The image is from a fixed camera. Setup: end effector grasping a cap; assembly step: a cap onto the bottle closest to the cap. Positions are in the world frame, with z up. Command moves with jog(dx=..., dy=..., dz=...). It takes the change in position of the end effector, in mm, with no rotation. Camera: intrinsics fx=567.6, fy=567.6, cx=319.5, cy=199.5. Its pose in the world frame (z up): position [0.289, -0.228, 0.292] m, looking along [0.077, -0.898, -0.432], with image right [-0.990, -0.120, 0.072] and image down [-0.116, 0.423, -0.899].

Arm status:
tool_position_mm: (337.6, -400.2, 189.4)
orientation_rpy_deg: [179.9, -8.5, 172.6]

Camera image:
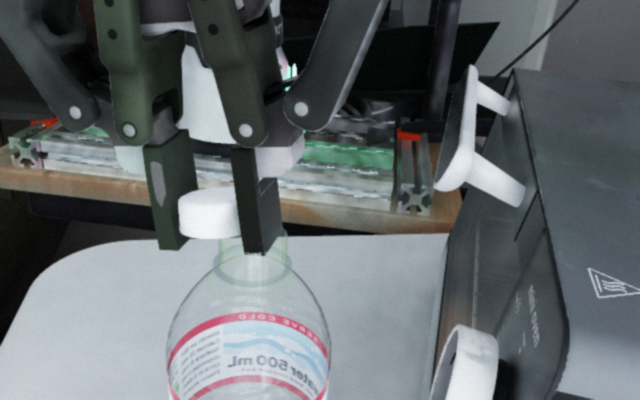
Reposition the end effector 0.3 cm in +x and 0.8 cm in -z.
jog(dx=3.0, dy=0.0, dz=-8.0)

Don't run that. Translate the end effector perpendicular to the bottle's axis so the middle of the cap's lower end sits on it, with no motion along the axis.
jog(dx=-12.6, dy=1.7, dz=0.0)
